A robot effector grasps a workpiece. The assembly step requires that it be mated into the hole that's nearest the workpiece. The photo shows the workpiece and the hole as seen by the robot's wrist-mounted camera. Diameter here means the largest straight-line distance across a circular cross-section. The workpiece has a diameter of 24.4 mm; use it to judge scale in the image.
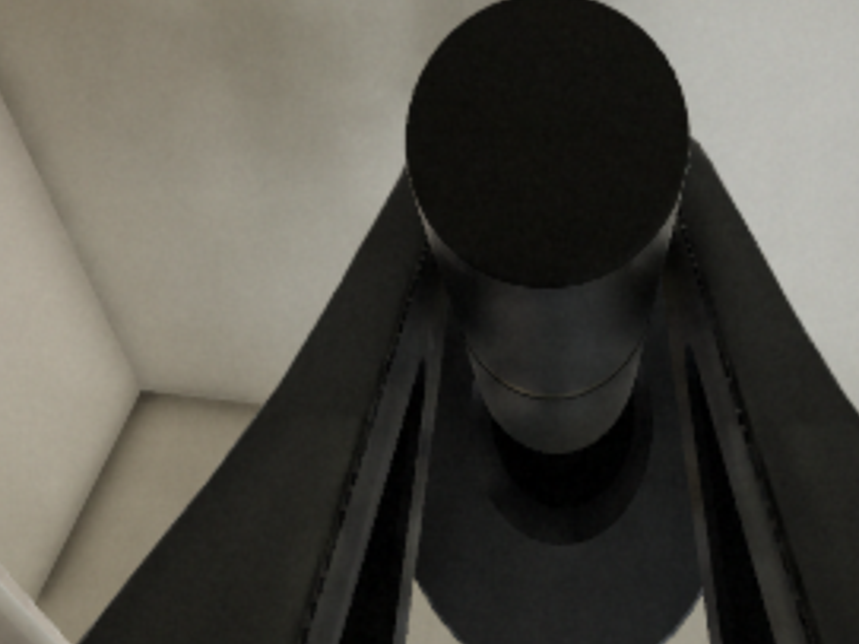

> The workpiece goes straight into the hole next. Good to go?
Not yet. Swing the workpiece's tail end 10° down in the image, pivoting on its leading end. Move the workpiece 7.8 mm down in the image. Then guide it straight in.
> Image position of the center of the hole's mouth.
[560, 410]
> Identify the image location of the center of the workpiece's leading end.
[555, 341]
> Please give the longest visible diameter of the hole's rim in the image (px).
249 px
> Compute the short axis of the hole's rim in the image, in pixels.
183 px
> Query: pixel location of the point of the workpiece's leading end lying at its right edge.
[637, 341]
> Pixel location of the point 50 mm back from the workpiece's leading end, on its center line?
[551, 218]
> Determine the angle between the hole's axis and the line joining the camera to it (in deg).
1°
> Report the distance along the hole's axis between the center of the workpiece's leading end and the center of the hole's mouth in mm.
Unclear when looking along the axis: roughly 0 to 8 mm. A side view would settle it.
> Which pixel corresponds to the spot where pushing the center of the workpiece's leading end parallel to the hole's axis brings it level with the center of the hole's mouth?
[556, 343]
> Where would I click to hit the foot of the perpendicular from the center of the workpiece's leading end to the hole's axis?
[560, 411]
